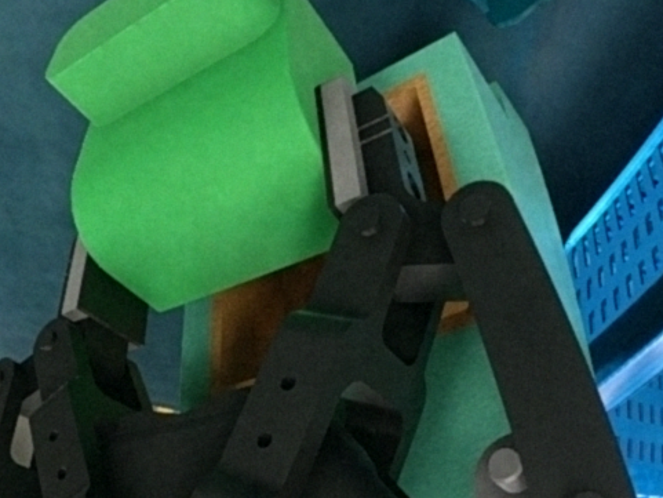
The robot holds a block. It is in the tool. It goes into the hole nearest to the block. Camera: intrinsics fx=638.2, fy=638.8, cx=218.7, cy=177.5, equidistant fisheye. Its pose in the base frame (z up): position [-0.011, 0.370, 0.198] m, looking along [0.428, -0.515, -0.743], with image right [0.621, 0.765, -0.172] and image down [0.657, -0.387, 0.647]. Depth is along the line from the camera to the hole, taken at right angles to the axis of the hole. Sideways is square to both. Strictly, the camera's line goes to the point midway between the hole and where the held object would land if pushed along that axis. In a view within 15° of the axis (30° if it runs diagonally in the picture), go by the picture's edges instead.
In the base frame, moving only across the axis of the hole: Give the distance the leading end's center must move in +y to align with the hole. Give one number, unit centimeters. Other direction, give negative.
1.10

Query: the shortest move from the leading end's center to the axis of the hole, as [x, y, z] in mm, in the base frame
[3.2, 11.0, 14.7]

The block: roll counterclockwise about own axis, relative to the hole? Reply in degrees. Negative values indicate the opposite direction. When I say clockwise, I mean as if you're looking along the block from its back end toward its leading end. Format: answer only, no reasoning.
1

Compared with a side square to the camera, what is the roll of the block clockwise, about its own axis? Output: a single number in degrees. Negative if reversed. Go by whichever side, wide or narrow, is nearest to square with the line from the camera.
29

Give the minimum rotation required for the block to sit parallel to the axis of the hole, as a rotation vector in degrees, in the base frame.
[1, 5, 4]

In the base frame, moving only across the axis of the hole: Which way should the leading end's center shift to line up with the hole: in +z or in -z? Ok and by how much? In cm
+z, 1.47 cm

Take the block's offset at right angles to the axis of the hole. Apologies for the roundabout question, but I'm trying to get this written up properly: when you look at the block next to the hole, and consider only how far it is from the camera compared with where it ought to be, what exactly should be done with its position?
Move it closer to the camera

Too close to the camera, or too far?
Too far.

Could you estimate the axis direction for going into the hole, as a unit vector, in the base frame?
[0.98, 0.00, -0.21]

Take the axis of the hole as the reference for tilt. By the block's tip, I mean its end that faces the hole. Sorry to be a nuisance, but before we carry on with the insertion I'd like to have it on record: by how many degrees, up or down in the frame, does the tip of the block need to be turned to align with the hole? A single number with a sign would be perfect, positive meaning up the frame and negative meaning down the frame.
+6°

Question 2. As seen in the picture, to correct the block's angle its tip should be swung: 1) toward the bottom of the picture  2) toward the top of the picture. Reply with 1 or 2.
2
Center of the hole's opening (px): (323, 234)
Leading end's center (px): (261, 181)
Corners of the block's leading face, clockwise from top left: (181, 149), (352, 63), (379, 230), (158, 312)
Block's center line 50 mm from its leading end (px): (141, 52)
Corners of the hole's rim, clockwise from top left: (224, 184), (415, 86), (469, 307), (220, 388)
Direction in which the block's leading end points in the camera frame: [0.58, 0.60, 0.55]
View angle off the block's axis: 54°
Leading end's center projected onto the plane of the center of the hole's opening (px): (287, 203)
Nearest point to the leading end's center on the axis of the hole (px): (296, 212)
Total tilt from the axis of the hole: 7°
